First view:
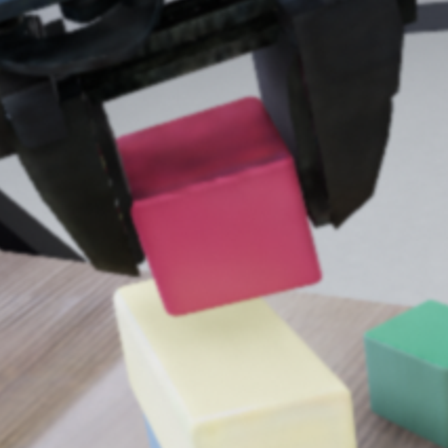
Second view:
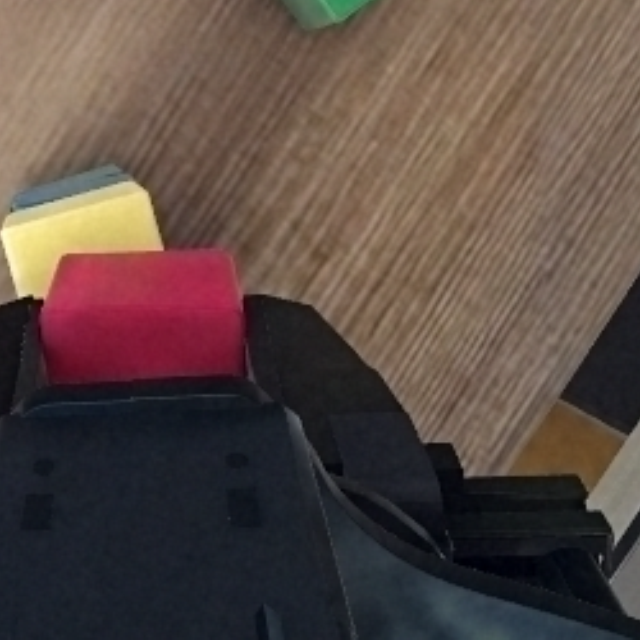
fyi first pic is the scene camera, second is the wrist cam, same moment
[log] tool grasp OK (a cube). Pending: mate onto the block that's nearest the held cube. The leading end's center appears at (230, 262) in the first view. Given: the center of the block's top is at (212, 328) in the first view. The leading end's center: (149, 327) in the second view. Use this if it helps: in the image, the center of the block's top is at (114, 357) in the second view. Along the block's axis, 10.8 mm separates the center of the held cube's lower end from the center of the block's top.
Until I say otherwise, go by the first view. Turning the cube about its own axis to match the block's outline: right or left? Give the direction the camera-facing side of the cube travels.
right
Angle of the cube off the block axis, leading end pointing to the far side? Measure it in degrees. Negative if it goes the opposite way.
10
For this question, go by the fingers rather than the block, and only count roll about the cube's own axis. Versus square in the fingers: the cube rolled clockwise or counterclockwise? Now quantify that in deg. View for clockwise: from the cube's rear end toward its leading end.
clockwise, 2 deg
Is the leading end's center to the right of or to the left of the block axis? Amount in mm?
right, 5.5 mm
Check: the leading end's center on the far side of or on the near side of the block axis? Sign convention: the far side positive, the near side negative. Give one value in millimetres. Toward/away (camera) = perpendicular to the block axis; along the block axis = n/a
8.3
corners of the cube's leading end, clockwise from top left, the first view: (151, 243), (290, 206), (325, 284), (165, 322)
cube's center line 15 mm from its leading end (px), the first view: (213, 204)
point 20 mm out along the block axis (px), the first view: (199, 243)
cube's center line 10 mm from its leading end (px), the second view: (149, 350)
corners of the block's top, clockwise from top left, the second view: (1, 228), (145, 188), (226, 484), (84, 520)
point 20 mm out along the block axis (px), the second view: (123, 386)
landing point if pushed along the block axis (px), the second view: (143, 314)
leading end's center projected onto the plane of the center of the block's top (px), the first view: (236, 306)
